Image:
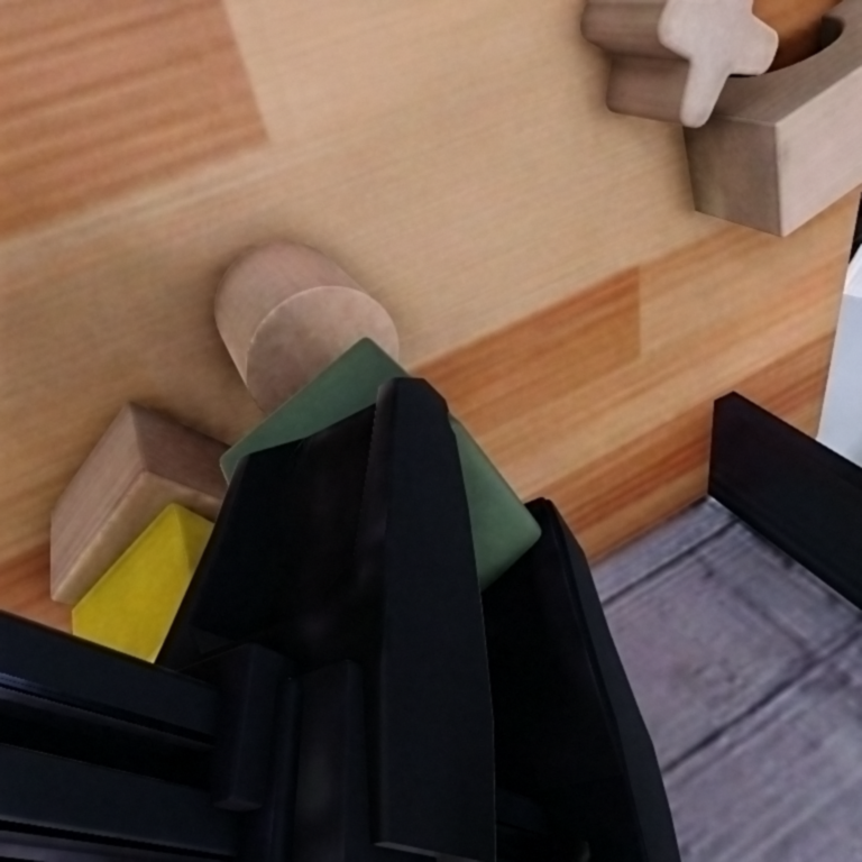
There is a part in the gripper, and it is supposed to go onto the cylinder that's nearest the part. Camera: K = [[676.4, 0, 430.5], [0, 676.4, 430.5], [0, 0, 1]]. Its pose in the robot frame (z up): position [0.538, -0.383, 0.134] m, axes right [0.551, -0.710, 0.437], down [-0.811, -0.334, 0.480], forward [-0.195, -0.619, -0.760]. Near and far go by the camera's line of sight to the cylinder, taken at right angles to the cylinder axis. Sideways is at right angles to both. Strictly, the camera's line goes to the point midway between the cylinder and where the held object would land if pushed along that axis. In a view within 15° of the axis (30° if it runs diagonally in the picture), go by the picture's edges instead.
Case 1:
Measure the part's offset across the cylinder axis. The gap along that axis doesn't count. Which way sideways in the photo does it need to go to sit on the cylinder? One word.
right
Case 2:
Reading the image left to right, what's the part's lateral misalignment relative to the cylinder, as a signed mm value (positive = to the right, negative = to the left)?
-6.0 mm
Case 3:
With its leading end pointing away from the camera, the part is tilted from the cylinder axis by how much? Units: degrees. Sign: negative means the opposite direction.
1
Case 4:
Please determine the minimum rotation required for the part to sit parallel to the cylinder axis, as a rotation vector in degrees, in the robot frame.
[1, 0, 0]
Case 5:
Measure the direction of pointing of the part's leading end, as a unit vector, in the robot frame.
[-0.01, -0.01, -1.00]
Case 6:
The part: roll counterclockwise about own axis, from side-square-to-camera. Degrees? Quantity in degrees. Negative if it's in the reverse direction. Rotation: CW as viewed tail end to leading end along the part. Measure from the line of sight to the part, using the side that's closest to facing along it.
8
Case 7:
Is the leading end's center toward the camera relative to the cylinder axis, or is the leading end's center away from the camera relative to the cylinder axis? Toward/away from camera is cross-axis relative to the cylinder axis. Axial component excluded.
Away
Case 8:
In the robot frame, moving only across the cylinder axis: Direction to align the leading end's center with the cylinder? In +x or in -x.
+x
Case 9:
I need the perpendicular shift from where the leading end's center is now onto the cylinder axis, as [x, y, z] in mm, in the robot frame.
[6.1, -1.2, 0.0]
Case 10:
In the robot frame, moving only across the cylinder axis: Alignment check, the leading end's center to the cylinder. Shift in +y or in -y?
-y
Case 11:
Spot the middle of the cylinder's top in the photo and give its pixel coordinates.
[327, 364]
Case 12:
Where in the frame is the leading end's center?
[344, 449]
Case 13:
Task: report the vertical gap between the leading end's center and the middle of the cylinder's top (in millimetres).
21.2 mm
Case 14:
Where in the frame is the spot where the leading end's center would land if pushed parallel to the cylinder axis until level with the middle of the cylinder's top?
[303, 389]
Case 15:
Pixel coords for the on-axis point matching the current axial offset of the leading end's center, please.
[371, 419]
